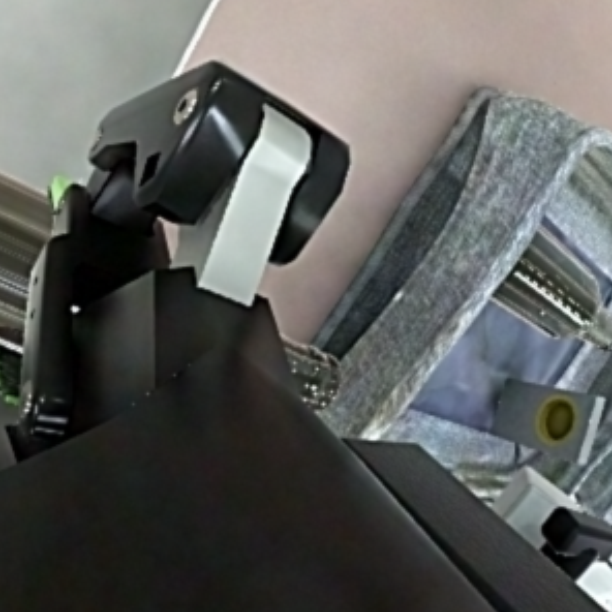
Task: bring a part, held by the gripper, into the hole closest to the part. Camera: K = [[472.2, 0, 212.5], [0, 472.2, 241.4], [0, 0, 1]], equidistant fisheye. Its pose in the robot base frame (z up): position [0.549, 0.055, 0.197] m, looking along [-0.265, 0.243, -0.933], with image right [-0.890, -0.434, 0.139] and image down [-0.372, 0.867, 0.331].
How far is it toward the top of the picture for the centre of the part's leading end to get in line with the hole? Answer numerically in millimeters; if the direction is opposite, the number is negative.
7

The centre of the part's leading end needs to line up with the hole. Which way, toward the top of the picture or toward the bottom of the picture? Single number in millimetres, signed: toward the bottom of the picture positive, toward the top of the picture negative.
-7

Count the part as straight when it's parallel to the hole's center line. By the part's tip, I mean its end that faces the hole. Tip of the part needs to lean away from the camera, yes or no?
No

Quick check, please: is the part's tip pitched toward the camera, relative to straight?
No

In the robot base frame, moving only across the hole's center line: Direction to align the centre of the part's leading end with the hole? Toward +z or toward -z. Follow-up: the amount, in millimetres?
4 mm -z

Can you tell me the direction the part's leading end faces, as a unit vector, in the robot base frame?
[-1.00, 0.06, -0.06]

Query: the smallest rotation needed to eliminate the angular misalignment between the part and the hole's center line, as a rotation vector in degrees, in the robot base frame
[0, 3, 6]

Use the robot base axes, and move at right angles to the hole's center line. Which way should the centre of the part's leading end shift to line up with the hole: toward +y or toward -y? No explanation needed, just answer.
-y
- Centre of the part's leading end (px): [322, 384]
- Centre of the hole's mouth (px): [556, 419]
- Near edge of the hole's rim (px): [573, 422]
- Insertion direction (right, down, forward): [0.91, 0.33, 0.25]
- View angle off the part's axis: 52°
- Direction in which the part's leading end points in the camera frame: [0.85, 0.40, 0.33]
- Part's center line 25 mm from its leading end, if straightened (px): [271, 371]
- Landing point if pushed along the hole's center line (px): [554, 430]
